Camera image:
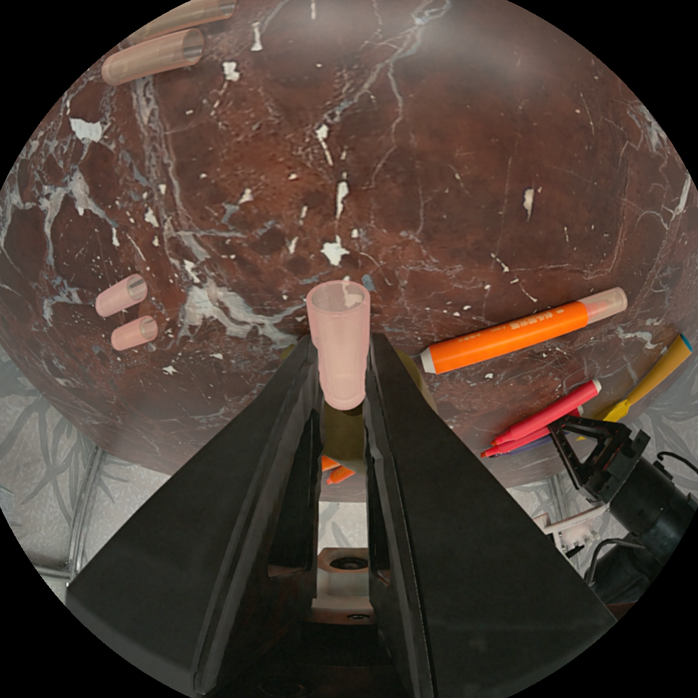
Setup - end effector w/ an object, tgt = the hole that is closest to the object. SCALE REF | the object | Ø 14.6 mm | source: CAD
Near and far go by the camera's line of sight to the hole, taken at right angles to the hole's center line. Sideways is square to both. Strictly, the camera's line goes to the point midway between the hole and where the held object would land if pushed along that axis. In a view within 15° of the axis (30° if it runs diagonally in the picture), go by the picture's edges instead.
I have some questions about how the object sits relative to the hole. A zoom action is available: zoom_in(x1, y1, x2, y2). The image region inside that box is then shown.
zoom_in(200, 270, 430, 500)
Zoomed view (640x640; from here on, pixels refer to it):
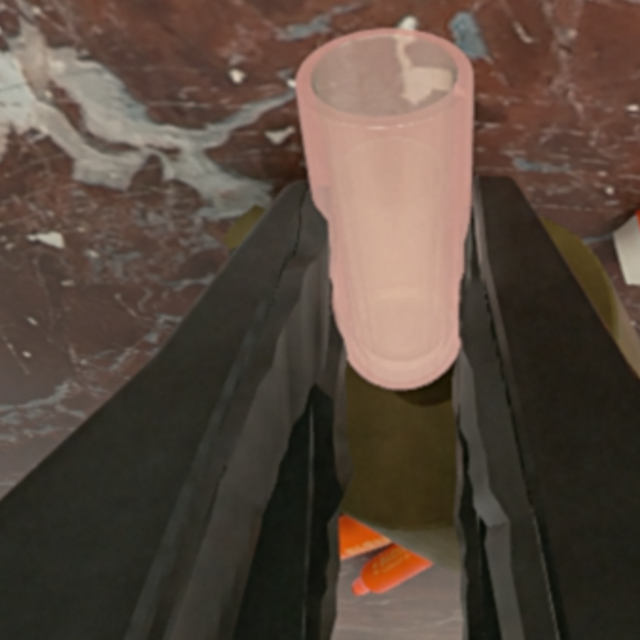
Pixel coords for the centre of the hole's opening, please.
(436, 351)
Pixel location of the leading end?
(401, 336)
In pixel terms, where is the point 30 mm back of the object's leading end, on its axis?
(387, 128)
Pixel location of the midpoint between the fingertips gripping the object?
(400, 227)
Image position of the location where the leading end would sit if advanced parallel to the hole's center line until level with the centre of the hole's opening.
(439, 374)
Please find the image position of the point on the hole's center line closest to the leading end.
(400, 312)
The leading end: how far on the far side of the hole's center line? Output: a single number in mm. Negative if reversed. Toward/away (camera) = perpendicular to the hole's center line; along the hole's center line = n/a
-3.0
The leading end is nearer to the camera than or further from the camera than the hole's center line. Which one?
nearer
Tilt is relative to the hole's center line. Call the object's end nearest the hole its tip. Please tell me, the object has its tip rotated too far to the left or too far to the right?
Too far to the left.
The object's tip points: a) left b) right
a
